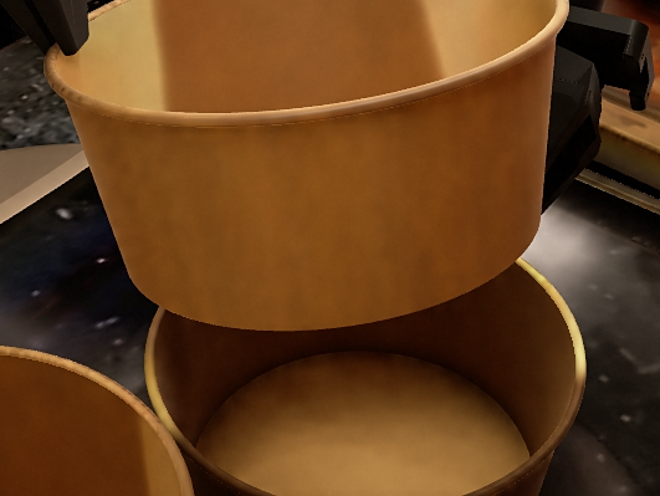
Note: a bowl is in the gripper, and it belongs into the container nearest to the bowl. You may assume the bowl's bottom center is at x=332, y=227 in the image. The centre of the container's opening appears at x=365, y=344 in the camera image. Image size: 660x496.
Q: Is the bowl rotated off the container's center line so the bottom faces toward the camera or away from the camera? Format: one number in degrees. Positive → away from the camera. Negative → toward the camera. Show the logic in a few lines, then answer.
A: If it were straight, the bowl would be seen about 51° from end-on
It's seen about 65° from end-on
Its upper end leans 65 - 51 = 14° away from the camera, so its bottom points toward the camera
Answer: -14

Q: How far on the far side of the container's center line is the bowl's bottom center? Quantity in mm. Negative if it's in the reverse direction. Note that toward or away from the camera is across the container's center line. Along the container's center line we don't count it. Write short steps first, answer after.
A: Bottom at x=332, y=227, container at x=365, y=344
Gap along the axis ≈ 60.9 mm
Pushed straight in, it lands at x=331, y=377
Its miss has a component of 33.7 px toward the camera
Scale that way ≈ 2.21 px/mm
Offset = 33.7 / 2.21 = 15.2 mm
Answer: -15.2

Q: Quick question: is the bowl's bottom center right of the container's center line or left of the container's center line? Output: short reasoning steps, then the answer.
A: Bottom at x=332, y=227, container at x=365, y=344
Gap along the axis ≈ 60.9 mm
Pushed straight in, it lands at x=331, y=377
Its miss has a component of 33.7 px left
Scale that way ≈ 3.15 px/mm
Offset = 33.7 / 3.15 = 10.7 mm
Answer: Left

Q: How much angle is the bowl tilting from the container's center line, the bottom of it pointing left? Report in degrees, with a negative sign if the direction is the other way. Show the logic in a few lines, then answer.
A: Bottom at x=332, y=227
50 mm back along its center line: x=310, y=63
If it were straight, that would be at x=333, y=81
The difference has a component of 24.3 px left
At about 3.7 px/mm, that's 24.3 / 3.7 = 6.6 mm
Its upper end leans asin(6.6 / 50) = 8° that way, so its bottom points right
Answer: -8

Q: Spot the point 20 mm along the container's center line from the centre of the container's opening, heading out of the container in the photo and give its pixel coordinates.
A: x=367, y=298

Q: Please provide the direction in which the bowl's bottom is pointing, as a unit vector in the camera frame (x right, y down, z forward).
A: [0.11, 0.90, 0.41]

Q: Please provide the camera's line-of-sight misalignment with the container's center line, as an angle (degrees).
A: 46 degrees

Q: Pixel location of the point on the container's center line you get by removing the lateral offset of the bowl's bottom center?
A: x=370, y=195

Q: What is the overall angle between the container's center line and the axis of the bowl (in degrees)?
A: 15 degrees
